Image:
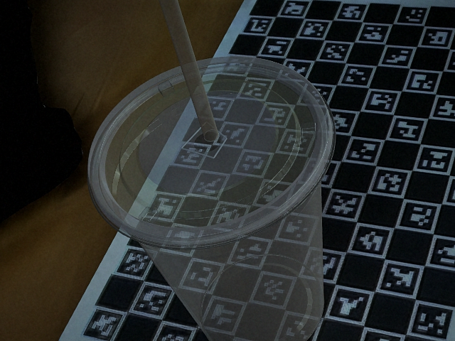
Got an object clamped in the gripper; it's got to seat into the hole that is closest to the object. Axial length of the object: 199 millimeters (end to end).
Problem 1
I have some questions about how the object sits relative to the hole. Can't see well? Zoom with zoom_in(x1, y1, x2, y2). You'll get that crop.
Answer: zoom_in(140, 50, 270, 180)
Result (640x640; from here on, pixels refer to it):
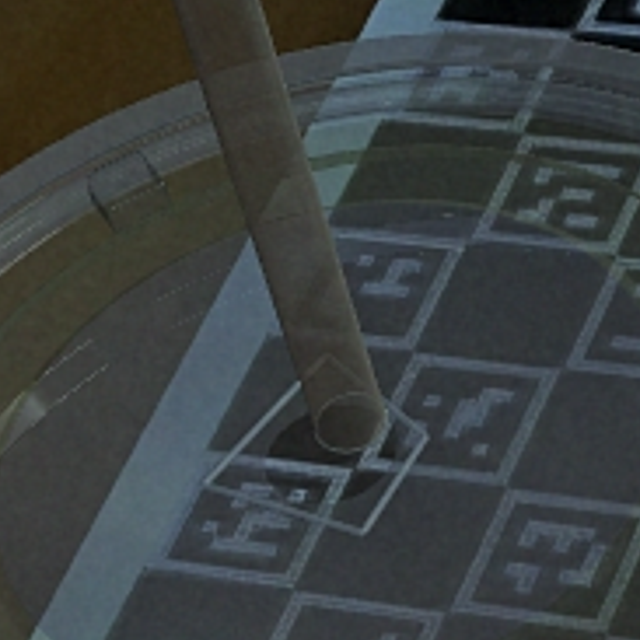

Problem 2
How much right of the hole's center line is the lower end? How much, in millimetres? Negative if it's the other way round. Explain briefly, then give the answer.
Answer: Lower end at (350, 423), hole at (314, 443)
Gap along the axis ≈ 4.2 mm
Pushed straight in, it lands at (362, 458)
Its miss has a component of 40.7 px right
Scale that way ≈ 12.36 px/mm
Offset = 40.7 / 12.36 = 3.3 mm
Answer: 3.3

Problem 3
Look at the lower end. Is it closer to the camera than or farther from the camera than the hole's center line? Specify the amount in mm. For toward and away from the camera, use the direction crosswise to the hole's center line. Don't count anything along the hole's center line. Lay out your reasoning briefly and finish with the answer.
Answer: Lower end at (350, 423), hole at (314, 443)
Gap along the axis ≈ 4.2 mm
Pushed straight in, it lands at (362, 458)
Its miss has a component of 29.7 px closer to the camera
Scale that way ≈ 8.68 px/mm
Offset = 29.7 / 8.68 = 3.4 mm
Answer: 3.4 mm closer

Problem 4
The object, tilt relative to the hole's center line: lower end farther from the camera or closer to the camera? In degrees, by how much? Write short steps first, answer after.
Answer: Lower end at (350, 423)
30 mm back along its center line: (274, 183)
If it were straight, that would be at (264, 148)
The difference has a component of 33.6 px closer to the camera
At about 8.8 px/mm, that's 33.6 / 8.8 = 3.8 mm
Its back end leans asin(3.8 / 30) = 7° that way, so its lower end points farther from the camera
Answer: 7° farther
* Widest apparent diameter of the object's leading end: 75 px
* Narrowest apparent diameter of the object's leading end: 59 px
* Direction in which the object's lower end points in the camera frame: [0.17, 0.56, 0.81]
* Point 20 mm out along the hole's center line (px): (257, 267)
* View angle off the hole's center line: 46°
